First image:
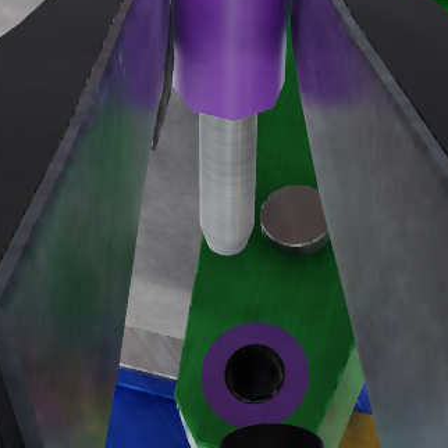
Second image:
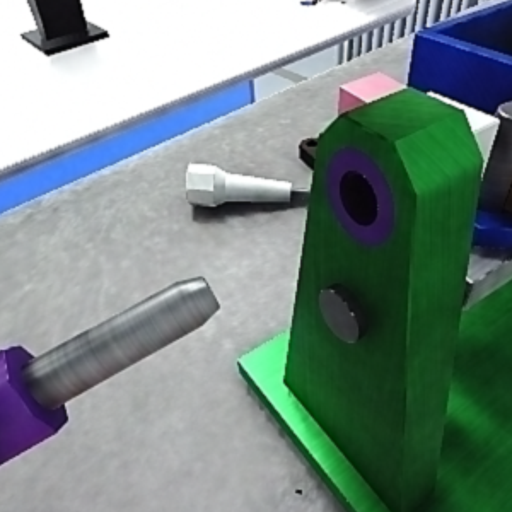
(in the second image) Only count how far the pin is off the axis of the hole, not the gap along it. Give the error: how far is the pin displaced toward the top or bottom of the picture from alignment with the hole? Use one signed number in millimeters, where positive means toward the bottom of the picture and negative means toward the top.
+2.3 mm
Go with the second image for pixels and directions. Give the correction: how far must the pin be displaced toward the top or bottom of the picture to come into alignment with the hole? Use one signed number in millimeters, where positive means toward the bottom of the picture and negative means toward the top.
-2.3 mm
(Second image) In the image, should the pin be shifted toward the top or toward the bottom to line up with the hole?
Toward the top
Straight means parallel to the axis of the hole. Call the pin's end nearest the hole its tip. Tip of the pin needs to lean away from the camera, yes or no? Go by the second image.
Yes
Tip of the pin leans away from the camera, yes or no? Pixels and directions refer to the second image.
No
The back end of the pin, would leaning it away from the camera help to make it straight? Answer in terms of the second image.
No
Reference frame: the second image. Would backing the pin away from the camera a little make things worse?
Yes
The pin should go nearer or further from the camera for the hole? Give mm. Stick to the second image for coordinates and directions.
Nearer, 1.4 mm.
